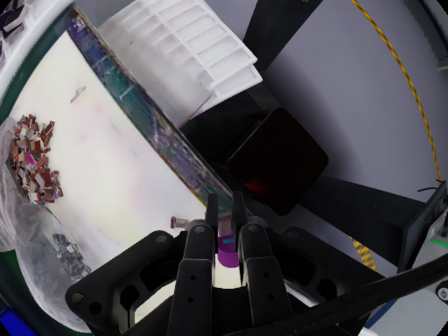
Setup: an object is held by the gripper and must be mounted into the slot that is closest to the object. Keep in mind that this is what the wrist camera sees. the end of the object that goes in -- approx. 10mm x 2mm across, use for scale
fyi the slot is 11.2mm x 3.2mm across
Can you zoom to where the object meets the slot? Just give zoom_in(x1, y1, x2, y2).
zoom_in(180, 190, 280, 290)
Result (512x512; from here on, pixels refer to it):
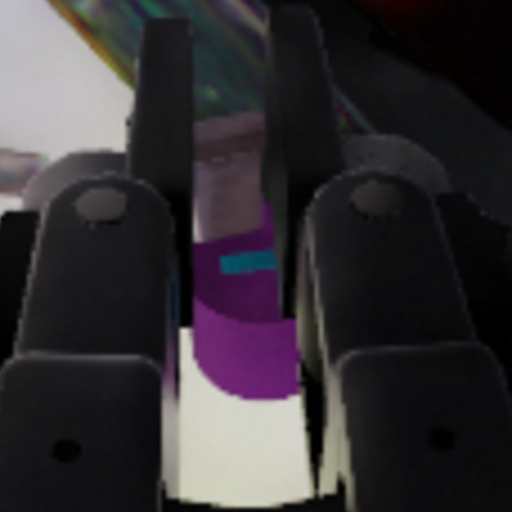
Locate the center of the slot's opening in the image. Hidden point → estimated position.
(262, 260)
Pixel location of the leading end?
(228, 233)
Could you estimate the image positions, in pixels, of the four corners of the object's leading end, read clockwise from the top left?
(194, 237), (257, 222), (262, 229), (199, 245)
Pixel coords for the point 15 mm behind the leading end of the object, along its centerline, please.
(225, 151)
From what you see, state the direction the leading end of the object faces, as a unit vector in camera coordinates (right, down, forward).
[0.03, 0.95, 0.30]
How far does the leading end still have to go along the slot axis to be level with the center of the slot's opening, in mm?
7.7 mm
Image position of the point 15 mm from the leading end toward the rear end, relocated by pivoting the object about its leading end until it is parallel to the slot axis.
(224, 164)
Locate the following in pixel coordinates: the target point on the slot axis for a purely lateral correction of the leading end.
(261, 228)
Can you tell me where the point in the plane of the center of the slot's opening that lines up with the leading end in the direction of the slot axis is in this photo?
(230, 264)
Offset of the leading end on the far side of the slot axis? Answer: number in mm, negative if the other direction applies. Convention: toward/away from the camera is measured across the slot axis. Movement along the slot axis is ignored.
-0.6
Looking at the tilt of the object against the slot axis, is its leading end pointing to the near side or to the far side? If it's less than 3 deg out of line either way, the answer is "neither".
Near side
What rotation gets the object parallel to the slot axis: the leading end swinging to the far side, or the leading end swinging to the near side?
Far side
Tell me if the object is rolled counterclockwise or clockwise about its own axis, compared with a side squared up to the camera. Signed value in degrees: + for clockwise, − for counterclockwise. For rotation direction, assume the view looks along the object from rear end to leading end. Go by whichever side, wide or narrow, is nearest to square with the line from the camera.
-19
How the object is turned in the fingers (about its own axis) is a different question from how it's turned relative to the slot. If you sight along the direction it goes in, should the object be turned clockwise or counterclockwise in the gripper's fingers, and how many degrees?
Clockwise, 19 degrees
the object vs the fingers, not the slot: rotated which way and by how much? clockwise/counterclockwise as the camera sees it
counterclockwise, 19°
